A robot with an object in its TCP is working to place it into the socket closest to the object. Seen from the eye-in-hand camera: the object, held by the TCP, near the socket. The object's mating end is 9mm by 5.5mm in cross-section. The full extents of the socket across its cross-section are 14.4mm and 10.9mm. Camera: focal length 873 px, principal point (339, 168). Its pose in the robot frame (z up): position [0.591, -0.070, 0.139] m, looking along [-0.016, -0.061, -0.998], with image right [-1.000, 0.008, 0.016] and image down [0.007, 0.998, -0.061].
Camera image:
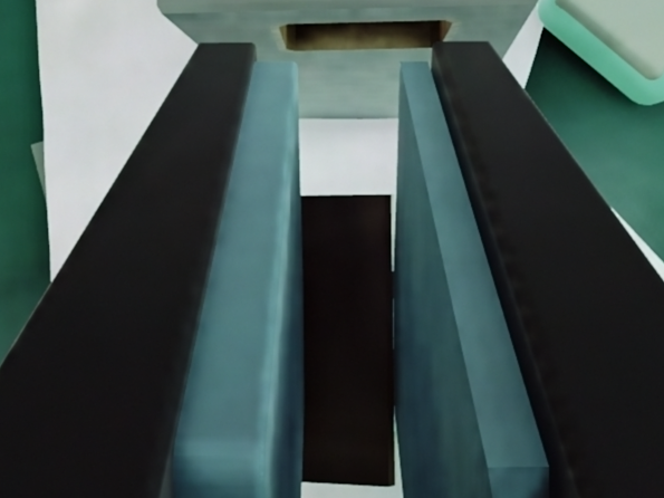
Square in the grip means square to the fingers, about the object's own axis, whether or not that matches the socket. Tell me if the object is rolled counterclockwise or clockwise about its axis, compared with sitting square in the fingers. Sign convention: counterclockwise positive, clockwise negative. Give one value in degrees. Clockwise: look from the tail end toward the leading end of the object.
12
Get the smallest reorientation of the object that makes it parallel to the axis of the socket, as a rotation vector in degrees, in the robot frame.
[1, 0, 0]
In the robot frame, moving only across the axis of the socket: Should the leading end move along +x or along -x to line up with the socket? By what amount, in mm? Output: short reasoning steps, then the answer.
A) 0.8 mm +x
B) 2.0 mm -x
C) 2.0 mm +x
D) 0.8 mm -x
Move right ≈ 2.0 mm, along [-1.00, 0.00, 0.03]
Move to the far side ≈ 0.5 mm, along [-0.03, 0.00, -1.00]
x: 2.0 × -1.0 + 0.5 × -0.03 = -2.0 mm
So: B
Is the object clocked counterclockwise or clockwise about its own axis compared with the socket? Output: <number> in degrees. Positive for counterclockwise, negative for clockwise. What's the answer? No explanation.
7
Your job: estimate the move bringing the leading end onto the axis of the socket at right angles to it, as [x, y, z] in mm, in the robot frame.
[-2.0, 0.0, -0.4]
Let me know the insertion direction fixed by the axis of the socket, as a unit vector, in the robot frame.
[0.00, -1.00, 0.00]
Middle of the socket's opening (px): (364, 36)
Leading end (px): (341, 194)
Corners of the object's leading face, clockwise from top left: (282, 195), (390, 193), (398, 194), (297, 195)
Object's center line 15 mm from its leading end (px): (343, 377)
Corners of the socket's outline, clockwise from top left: (269, 24), (453, 19), (446, 47), (287, 51)
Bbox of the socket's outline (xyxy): [269, 19, 453, 51]
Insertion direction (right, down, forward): [-0.01, -1.00, 0.06]
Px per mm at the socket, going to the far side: 2.5
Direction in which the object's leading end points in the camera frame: [-0.01, -1.00, 0.04]
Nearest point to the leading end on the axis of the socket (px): (365, 194)
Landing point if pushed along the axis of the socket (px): (340, 36)
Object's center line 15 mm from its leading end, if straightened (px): (343, 378)
